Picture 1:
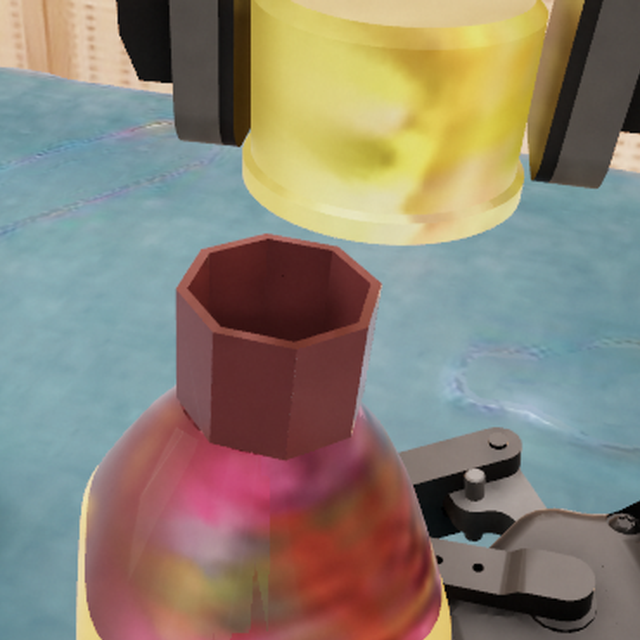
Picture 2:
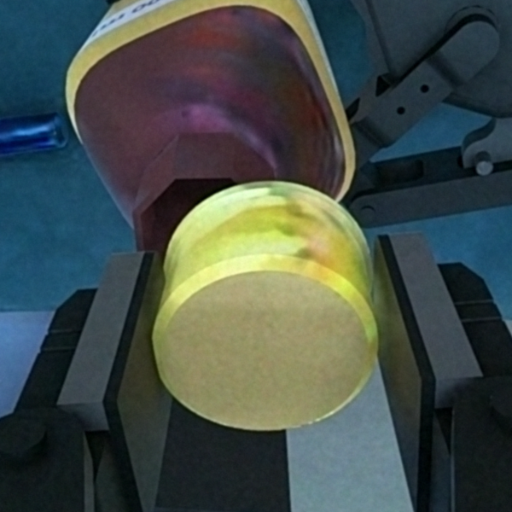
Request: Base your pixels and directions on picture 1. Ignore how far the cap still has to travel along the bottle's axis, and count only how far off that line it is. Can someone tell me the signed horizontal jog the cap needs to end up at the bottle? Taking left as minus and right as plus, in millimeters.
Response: -10.9 mm

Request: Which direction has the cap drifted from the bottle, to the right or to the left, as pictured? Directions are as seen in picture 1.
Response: It has drifted to the right.

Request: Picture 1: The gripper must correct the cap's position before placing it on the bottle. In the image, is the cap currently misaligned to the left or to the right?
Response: To the right
